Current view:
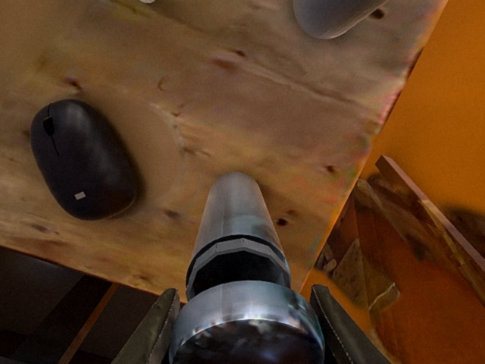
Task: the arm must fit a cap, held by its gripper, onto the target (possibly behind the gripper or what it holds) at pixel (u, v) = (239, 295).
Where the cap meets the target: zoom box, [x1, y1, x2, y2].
[130, 134, 360, 364]
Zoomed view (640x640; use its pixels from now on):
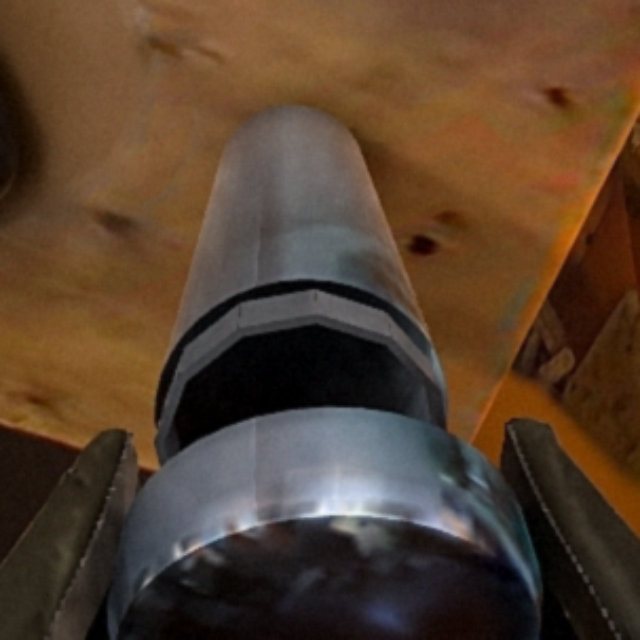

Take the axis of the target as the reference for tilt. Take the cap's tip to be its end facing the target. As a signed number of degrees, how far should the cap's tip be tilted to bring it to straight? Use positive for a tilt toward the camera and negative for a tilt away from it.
-13°

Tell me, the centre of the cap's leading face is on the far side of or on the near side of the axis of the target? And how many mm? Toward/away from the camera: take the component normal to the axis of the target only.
Near side, 3.6 mm

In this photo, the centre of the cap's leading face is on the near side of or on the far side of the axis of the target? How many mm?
Near side, 3.6 mm

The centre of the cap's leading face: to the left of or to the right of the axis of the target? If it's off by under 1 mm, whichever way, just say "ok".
Right

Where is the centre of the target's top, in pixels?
(303, 449)

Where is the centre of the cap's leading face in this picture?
(322, 555)

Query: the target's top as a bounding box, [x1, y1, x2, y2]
[156, 315, 449, 572]

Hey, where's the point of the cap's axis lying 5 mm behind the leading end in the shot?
(325, 599)

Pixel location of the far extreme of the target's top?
(310, 572)

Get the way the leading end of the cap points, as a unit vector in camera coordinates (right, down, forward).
[-0.04, -0.45, 0.89]

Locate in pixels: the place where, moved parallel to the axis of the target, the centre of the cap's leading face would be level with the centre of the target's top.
(314, 427)
